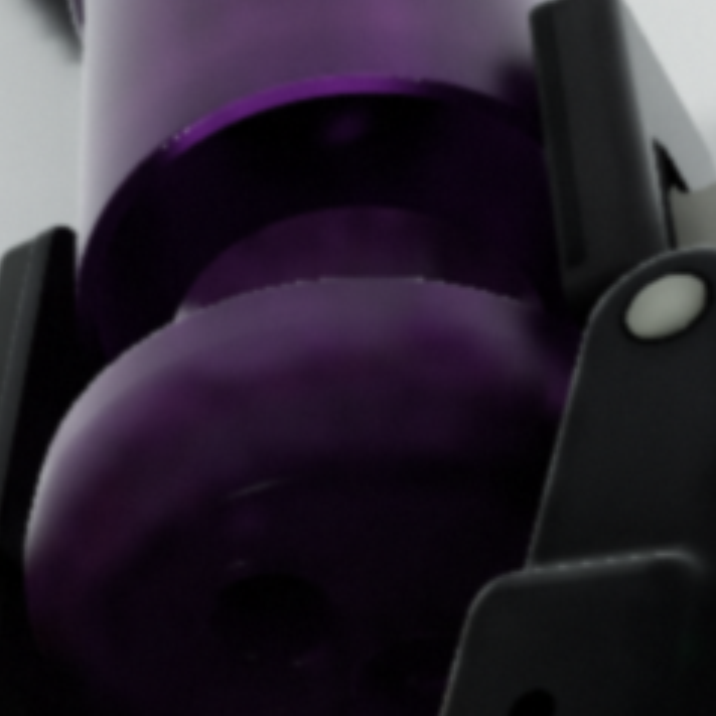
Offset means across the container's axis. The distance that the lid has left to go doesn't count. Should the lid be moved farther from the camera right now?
No
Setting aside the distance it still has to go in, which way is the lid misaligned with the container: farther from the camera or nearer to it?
Farther
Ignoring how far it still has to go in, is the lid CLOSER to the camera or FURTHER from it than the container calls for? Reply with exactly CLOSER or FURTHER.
FURTHER
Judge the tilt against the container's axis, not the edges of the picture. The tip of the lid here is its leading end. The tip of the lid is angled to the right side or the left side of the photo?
It is angled to the right side.
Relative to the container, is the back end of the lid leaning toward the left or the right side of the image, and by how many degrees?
Toward the left side, 4 degrees
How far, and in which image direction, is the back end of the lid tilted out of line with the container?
4° to the left
